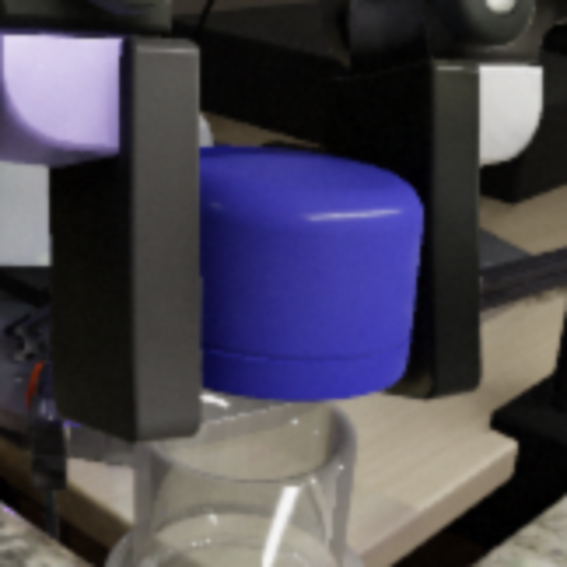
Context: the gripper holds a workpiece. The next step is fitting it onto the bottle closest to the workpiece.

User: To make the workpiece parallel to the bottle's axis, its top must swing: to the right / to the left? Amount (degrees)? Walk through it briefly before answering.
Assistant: Lower end at [267, 350]
10 mm back along its center line: [277, 259]
If it were straight, that would be at [275, 263]
The difference has a component of 2.0 px to the right
At about 9.6 px/mm, that's 2.0 / 9.6 = 0.2 mm
Its top leans asin(0.2 / 10) = 1° that way, so its lower end points to the left
So: Left, 1°
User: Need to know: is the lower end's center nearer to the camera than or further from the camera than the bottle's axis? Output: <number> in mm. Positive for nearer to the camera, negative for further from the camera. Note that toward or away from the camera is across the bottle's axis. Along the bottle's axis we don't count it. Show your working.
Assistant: Lower end at [267, 350], bottle at [246, 428]
Gap along the axis ≈ 10.7 mm
Pushed straight on, it lands at [260, 436]
Its miss has a component of 7.0 px nearer to the camera
Scale that way ≈ 4.47 px/mm
Offset = 7.0 / 4.47 = 1.6 mm
So: +1.6
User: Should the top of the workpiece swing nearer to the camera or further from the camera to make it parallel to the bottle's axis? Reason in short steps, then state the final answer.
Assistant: If it were straight, the workpiece would be seen about 64° from end-on
It's seen about 71° from end-on
Its top leans 71 - 64 = 7° further from the camera, so its lower end points nearer to the camera
So: Nearer
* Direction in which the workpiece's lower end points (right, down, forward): [-0.16, 0.94, 0.31]
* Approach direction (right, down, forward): [-0.15, 0.89, 0.42]
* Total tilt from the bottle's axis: 7°
